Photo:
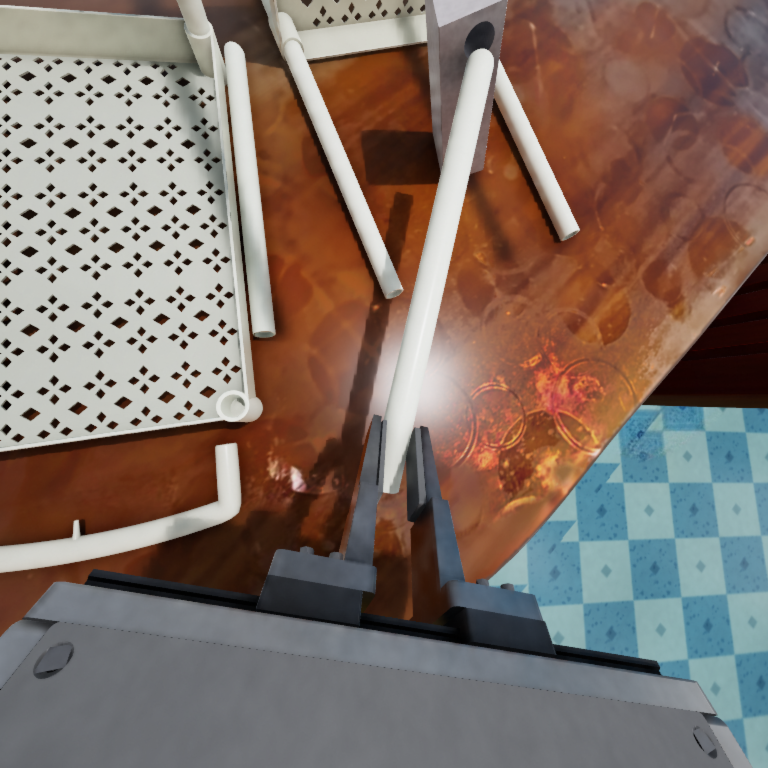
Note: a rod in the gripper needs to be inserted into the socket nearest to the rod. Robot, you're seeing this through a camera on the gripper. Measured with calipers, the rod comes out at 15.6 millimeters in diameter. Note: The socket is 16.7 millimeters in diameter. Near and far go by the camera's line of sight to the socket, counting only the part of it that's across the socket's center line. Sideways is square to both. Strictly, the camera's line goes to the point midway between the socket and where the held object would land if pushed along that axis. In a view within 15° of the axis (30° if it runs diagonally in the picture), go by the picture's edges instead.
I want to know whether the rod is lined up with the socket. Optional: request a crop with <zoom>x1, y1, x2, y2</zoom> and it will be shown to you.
<zoom>420, 0, 610, 190</zoom>
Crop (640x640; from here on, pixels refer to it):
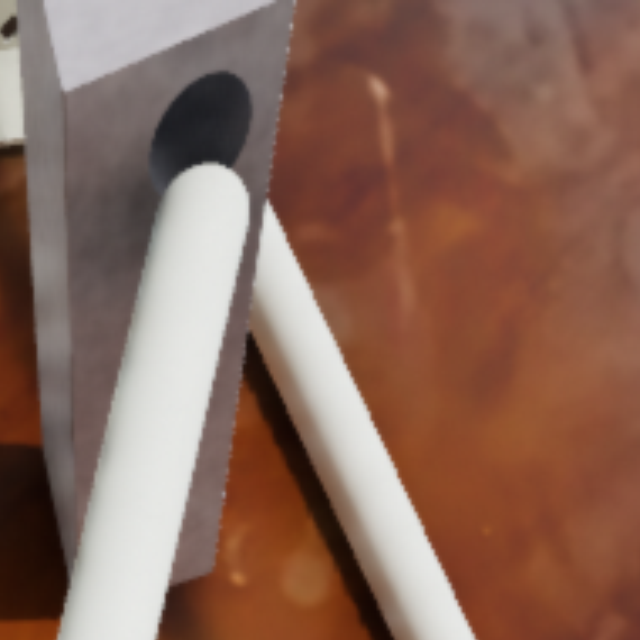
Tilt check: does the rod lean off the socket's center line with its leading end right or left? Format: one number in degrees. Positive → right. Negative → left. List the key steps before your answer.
Leading end at (201, 219)
50 mm back along its center line: (142, 480)
If it were straight, that would be at (261, 476)
The difference has a component of 120.2 px left
At about 7.1 px/mm, that's 120.2 / 7.1 = 16.9 mm
Its back end leans asin(16.9 / 50) = 20° that way, so its leading end points right
Answer: 20
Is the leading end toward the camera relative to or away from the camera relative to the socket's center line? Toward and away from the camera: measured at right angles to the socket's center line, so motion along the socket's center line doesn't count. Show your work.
Leading end at (201, 219), socket at (199, 140)
Gap along the axis ≈ 9.3 mm
Pushed straight in, it lands at (191, 174)
Its miss has a component of 23.9 px away from the camera
Scale that way ≈ 6.13 px/mm
Offset = 23.9 / 6.13 = 3.9 mm
Answer: Away
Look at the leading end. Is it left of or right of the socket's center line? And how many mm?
2.4 mm left
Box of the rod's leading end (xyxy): [155, 162, 249, 272]
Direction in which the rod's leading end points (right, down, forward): [0.23, -0.97, 0.09]
